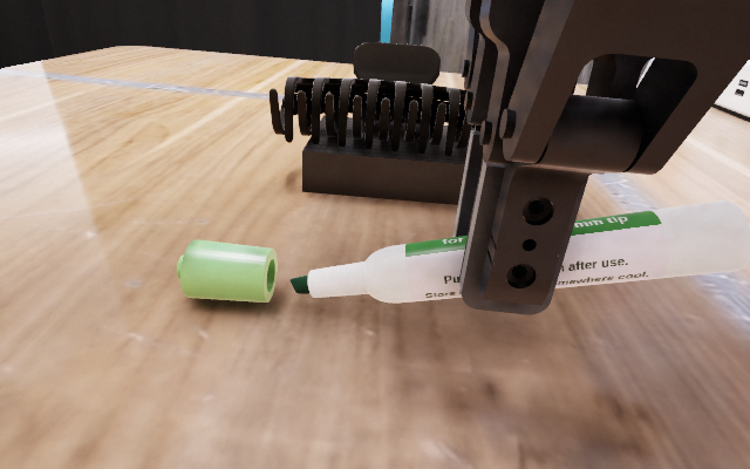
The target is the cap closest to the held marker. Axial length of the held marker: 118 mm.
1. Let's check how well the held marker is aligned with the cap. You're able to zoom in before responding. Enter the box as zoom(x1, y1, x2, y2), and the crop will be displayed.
zoom(240, 170, 400, 330)
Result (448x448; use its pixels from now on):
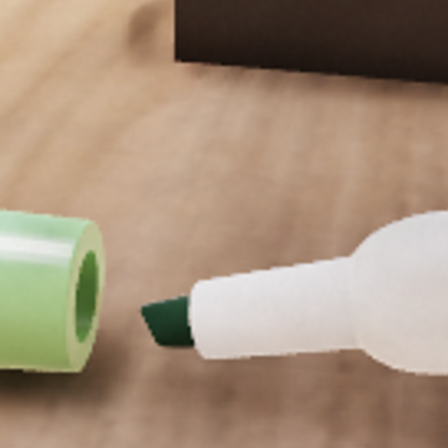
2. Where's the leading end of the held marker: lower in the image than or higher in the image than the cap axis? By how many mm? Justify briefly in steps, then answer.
Leading end at (139, 319), cap at (86, 296)
Gap along the axis ≈ 5.6 mm
Pushed straight in, it lands at (85, 314)
Its miss has a component of 18.5 px down in the image
Scale that way ≈ 9.73 px/mm
Offset = 18.5 / 9.73 = 1.9 mm
Final answer: lower, 1.9 mm
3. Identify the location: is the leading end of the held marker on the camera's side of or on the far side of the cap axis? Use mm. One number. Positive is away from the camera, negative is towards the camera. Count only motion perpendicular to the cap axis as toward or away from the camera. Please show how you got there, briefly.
Leading end at (139, 319), cap at (86, 296)
Gap along the axis ≈ 5.6 mm
Pushed straight in, it lands at (85, 314)
Its miss has a component of 1.3 px away from the camera
Scale that way ≈ 2.24 px/mm
Offset = 1.3 / 2.24 = 0.6 mm
Final answer: +0.6
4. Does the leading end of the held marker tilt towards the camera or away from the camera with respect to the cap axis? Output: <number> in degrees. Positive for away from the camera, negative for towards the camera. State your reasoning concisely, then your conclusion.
If it were straight, the held marker would be seen about 79° from end-on
It's seen about 71° from end-on
Its back end leans 79 - 71 = 8° towards the camera, so its leading end points away from the camera
Final answer: +8
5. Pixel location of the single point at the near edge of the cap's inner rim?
(75, 295)
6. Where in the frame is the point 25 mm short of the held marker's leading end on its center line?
(376, 292)
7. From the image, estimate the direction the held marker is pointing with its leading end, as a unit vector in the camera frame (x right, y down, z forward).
[-0.98, 0.13, 0.14]
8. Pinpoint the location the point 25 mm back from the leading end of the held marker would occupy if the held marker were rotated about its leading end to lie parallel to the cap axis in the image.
(379, 342)
